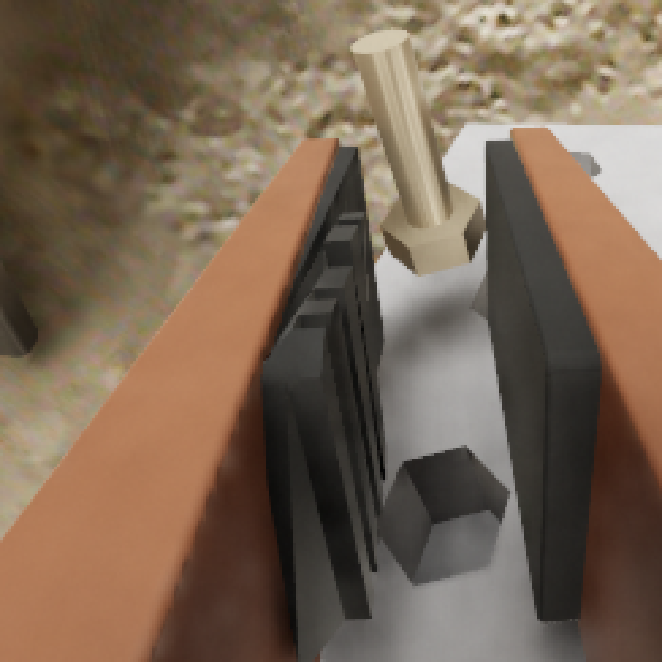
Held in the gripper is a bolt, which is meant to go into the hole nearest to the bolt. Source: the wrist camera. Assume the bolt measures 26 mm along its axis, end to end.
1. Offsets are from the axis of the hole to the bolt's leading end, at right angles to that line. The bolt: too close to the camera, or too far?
Too close

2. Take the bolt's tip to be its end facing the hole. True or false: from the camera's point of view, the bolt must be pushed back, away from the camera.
True

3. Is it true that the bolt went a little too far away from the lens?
No

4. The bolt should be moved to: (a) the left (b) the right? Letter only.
b
